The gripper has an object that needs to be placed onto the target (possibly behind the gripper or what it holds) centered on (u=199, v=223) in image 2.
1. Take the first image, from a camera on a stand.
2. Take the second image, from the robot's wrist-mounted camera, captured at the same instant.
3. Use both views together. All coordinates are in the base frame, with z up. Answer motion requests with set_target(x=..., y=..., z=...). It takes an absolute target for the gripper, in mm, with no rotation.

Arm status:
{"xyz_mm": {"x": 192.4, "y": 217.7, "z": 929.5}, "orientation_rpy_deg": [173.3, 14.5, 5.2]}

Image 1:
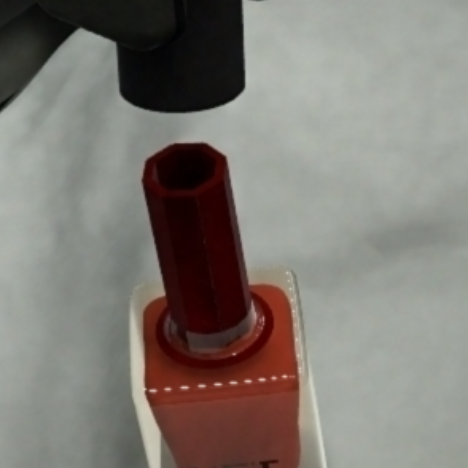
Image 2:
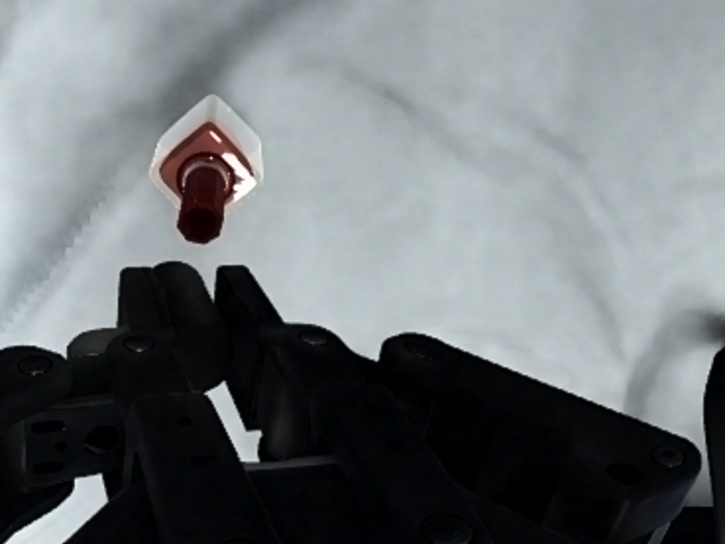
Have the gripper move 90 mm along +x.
set_target(x=282.4, y=217.7, z=929.5)
